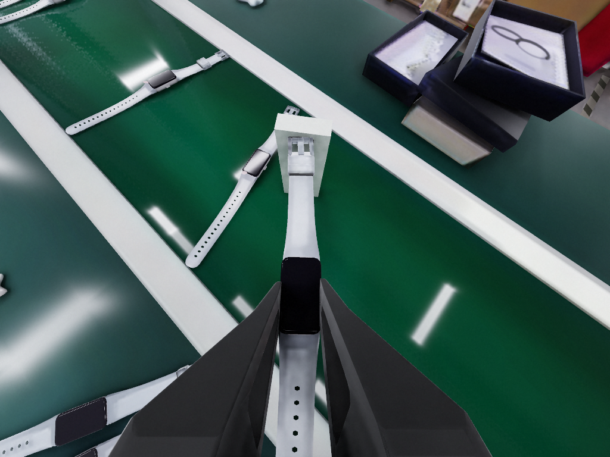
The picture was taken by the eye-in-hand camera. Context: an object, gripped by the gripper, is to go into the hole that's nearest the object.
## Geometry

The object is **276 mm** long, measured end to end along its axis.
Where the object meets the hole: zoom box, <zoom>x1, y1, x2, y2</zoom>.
<zoom>230, 110, 350, 230</zoom>
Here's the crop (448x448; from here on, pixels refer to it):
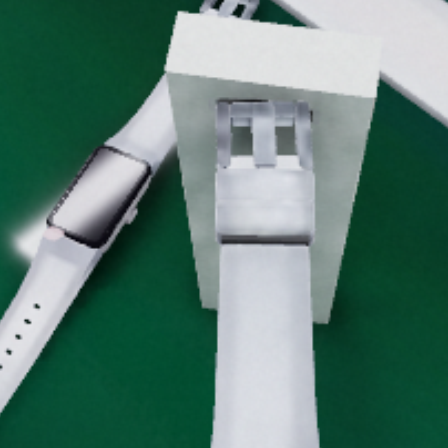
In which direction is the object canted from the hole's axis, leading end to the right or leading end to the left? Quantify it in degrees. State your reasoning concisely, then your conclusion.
Leading end at [263, 102]
50 mm back along its center line: [260, 303]
If it were straight, that would be at [229, 303]
The difference has a component of 31.0 px to the right
At about 5.08 px/mm, that's 31.0 / 5.08 = 6.1 mm
Its tail end leans asin(6.1 / 50) = 7° that way, so its leading end points to the left
Answer: Left, 7°
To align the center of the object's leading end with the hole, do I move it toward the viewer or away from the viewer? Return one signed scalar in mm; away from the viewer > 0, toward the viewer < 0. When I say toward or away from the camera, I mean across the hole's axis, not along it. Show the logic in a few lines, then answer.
Leading end at [263, 102], hole at [264, 108]
Gap along the axis ≈ 1.9 mm
Pushed straight in, it lands at [264, 95]
Its miss has a component of 12.2 px toward the viewer
Scale that way ≈ 3.42 px/mm
Offset = 12.2 / 3.42 = 3.6 mm
Answer: 3.6
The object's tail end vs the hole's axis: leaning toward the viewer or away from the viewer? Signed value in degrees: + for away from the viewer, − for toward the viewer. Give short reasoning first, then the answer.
Leading end at [263, 102]
50 mm back along its center line: [260, 303]
If it were straight, that would be at [229, 303]
The difference has a component of 3.5 px toward the viewer
At about 2.46 px/mm, that's 3.5 / 2.46 = 1.4 mm
Its tail end leans asin(1.4 / 50) = 2° that way, so its leading end points away from the viewer
Answer: -2
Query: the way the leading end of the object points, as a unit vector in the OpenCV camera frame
[0.00, -0.95, 0.32]
